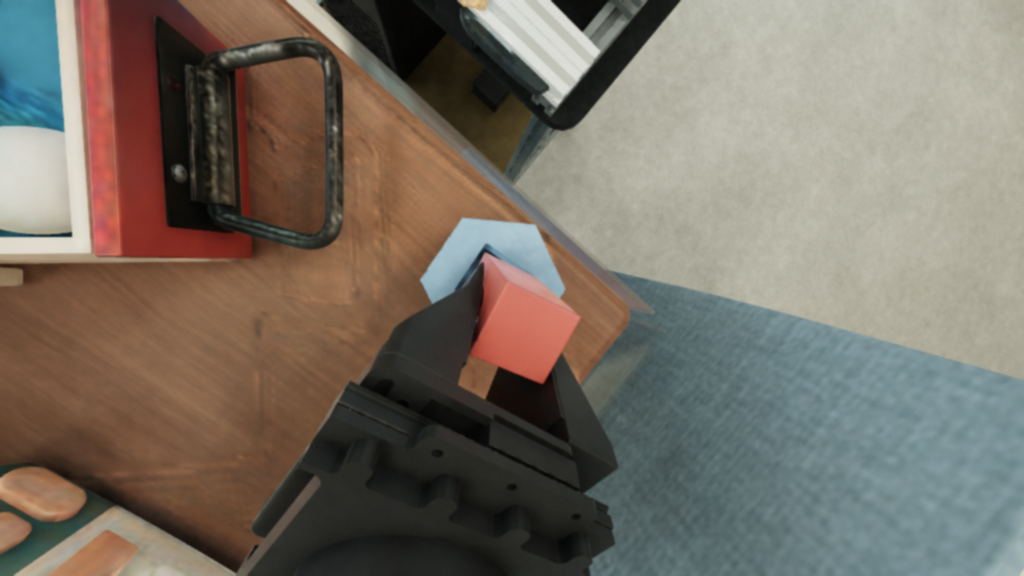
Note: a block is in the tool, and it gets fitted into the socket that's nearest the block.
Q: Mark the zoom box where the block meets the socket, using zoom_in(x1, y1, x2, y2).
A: zoom_in(400, 240, 550, 390)
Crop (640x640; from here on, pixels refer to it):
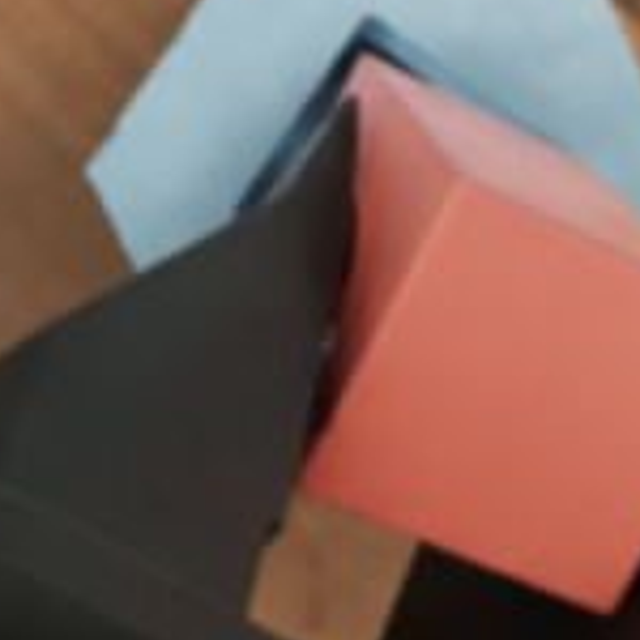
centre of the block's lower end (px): (418, 212)
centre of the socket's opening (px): (406, 192)
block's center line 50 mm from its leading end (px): (511, 363)
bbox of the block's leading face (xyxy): [251, 50, 582, 364]
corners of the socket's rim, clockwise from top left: (367, 11), (583, 161), (444, 369), (223, 224)
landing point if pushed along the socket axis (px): (412, 209)
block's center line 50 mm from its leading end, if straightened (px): (485, 252)
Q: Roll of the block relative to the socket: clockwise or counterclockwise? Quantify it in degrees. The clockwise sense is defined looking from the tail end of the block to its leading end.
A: counterclockwise, 7.9°
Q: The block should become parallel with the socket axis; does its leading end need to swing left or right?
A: right
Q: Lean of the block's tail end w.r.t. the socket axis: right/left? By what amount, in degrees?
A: right, 2.7°
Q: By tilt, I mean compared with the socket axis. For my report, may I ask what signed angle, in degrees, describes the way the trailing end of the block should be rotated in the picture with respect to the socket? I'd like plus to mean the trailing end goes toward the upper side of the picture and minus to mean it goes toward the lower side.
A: +10.9°
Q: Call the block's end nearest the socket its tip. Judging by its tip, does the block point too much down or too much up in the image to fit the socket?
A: up
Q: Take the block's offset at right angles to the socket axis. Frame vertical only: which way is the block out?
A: Toward the bottom
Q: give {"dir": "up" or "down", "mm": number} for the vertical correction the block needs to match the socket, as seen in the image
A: {"dir": "up", "mm": 2.0}
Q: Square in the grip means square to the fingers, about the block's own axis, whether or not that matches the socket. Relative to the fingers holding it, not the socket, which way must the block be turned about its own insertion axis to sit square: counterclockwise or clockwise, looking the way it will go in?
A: Clockwise
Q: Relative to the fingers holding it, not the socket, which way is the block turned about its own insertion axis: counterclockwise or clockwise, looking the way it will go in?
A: Counterclockwise
